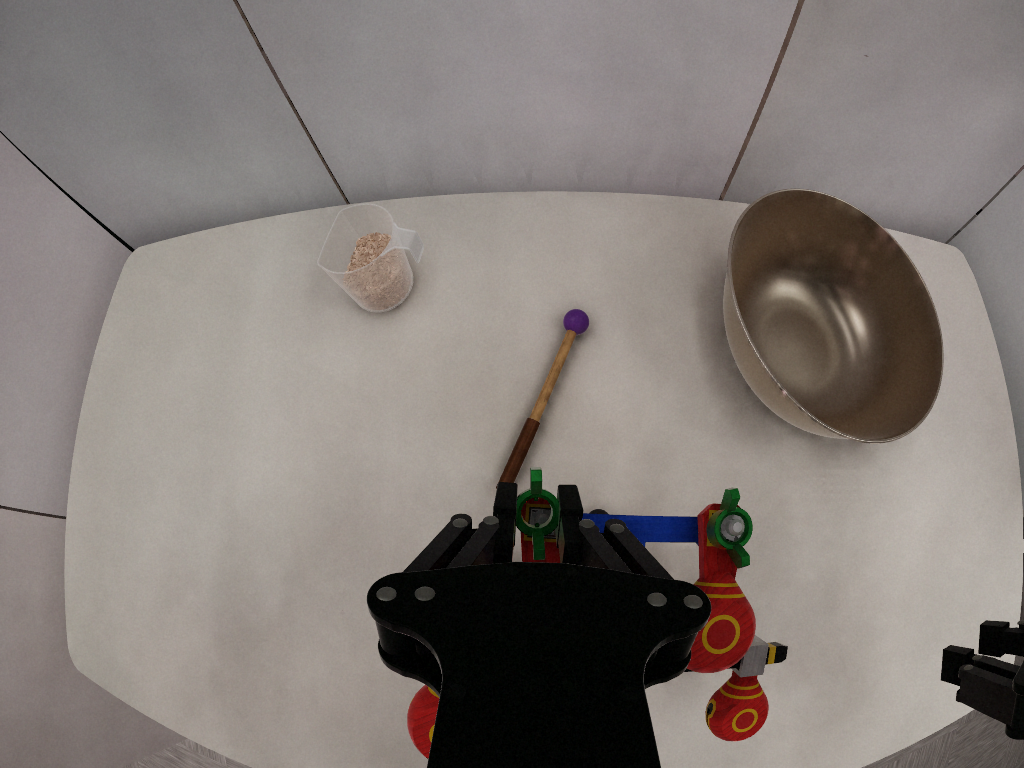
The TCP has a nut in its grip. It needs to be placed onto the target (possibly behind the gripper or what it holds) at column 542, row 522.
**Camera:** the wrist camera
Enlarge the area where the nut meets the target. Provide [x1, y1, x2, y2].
[500, 460, 600, 560]
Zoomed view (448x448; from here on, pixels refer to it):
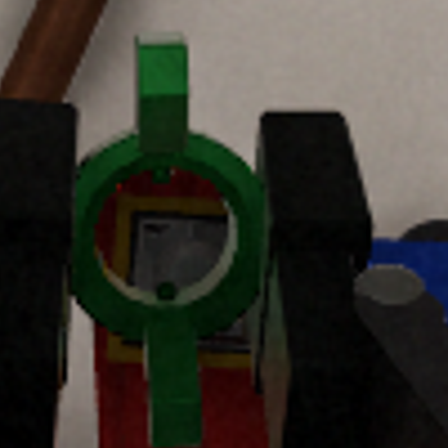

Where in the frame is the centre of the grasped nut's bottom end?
(161, 225)

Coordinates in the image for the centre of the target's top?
(191, 279)

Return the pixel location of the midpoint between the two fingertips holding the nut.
(161, 201)

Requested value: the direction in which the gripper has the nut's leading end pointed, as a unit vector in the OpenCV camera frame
[0.01, 0.18, 0.98]

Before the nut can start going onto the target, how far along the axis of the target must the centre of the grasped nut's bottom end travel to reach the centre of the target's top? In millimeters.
Can't tell exactly when looking along the axis: about 0 to 12 mm. A side view would settle it.

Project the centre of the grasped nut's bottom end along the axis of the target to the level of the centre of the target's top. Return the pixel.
(161, 225)

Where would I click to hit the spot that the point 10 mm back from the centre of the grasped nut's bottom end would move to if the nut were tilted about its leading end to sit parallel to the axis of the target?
(159, 222)

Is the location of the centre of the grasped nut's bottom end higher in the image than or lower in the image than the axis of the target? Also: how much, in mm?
5 mm higher

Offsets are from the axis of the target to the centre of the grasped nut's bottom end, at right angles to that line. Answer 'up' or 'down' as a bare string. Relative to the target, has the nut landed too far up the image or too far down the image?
up

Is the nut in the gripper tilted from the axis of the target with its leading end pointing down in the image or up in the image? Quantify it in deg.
7° up

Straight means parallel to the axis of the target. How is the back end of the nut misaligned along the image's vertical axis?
Tilted down

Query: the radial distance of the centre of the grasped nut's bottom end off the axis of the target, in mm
5
